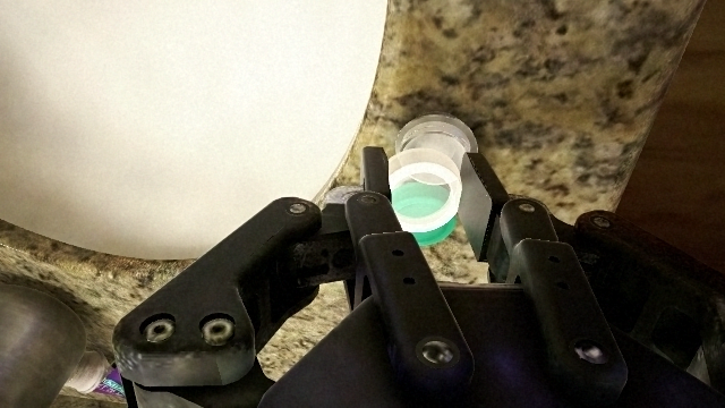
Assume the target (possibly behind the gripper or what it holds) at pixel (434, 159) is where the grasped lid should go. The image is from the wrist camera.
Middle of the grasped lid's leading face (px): [417, 186]
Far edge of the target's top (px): [431, 185]
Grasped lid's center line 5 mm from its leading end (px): [419, 193]
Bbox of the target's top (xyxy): [399, 131, 470, 185]
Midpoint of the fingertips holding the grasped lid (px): [420, 173]
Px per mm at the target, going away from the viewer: 2.0
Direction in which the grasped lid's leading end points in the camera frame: [-0.03, -0.57, 0.82]
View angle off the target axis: 40.2 deg
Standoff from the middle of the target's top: 14.2 mm
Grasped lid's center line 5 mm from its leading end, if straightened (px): [416, 195]
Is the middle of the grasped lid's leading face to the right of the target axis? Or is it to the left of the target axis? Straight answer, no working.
Left
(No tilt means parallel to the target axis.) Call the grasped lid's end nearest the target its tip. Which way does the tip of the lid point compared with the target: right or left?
Left
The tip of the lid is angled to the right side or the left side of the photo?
It is angled to the left side.
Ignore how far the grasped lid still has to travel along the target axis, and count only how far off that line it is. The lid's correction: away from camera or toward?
Toward the camera.
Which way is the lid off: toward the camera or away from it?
Away from the camera, 1.3 mm.
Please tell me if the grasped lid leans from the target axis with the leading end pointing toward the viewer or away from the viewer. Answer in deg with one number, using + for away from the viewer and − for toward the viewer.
11.4
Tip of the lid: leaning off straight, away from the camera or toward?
Away
